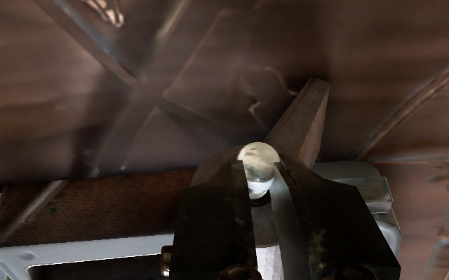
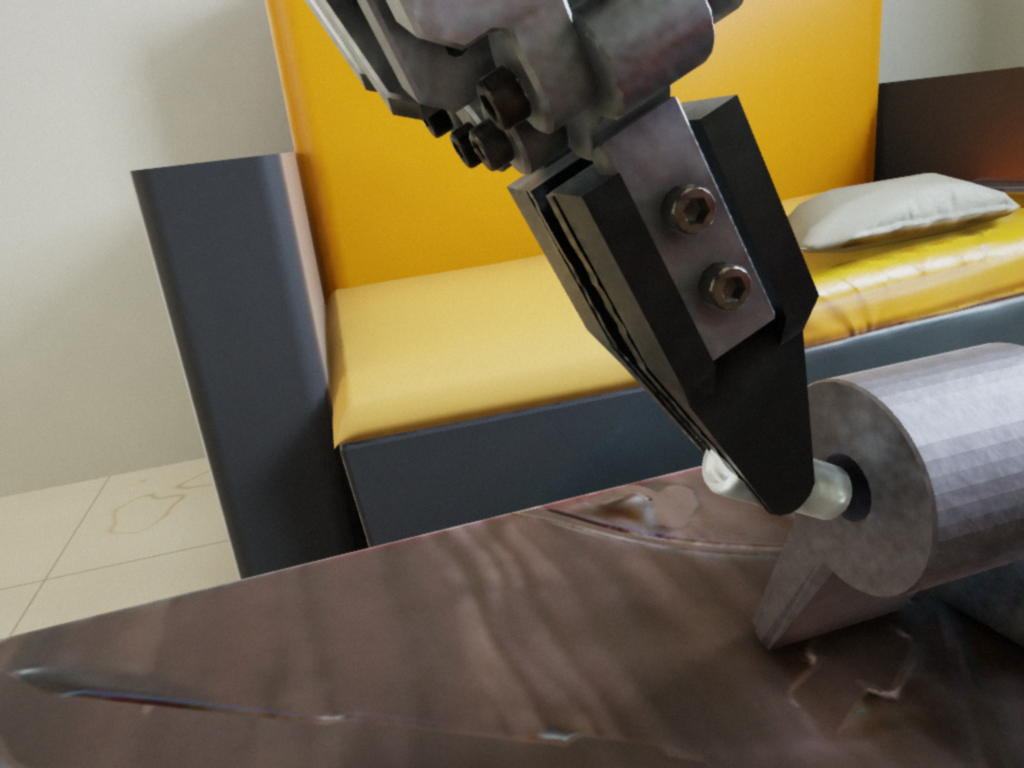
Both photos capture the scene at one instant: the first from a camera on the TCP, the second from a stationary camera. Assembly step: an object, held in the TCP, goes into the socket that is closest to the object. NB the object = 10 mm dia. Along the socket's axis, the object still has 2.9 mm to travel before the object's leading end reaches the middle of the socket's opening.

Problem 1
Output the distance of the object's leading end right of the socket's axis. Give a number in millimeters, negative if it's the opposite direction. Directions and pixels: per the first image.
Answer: -1
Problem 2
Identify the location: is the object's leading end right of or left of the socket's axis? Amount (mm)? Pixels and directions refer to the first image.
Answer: left, 1 mm
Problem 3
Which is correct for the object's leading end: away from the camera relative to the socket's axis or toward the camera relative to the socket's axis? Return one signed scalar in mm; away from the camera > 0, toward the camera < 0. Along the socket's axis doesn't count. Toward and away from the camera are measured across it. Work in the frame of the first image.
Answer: 0
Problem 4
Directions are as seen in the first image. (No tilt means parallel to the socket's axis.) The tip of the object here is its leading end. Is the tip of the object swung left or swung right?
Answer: It's swung left.
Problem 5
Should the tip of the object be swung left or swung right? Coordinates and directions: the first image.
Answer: It should be swung right.
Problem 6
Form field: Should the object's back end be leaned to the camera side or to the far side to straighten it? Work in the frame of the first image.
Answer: The back end should be leaned 27.6° to the far side.
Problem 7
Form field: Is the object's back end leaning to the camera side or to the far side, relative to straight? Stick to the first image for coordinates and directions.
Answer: The back end leans 27.6° to the camera side.
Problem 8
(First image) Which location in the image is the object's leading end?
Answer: [252, 183]
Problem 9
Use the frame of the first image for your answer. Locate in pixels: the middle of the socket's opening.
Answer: [254, 190]
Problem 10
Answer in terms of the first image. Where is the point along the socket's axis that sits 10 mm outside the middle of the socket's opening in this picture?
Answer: [255, 165]
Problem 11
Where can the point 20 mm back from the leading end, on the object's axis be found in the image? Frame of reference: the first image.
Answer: [257, 164]
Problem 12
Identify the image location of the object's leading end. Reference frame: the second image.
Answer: [833, 493]
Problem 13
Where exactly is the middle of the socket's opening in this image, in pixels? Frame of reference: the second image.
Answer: [845, 487]
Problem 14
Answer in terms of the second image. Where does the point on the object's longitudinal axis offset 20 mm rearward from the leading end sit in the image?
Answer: [733, 463]
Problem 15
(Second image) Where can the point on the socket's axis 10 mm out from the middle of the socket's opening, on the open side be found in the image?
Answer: [792, 501]
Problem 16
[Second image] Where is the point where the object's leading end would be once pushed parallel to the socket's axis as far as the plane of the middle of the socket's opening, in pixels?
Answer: [848, 489]
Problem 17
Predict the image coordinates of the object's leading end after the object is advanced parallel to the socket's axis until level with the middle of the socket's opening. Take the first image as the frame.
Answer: [251, 190]
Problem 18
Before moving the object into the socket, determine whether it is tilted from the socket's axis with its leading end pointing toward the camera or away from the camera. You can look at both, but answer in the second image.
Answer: away
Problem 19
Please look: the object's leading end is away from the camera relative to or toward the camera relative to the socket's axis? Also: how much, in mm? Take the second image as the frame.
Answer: 0 mm
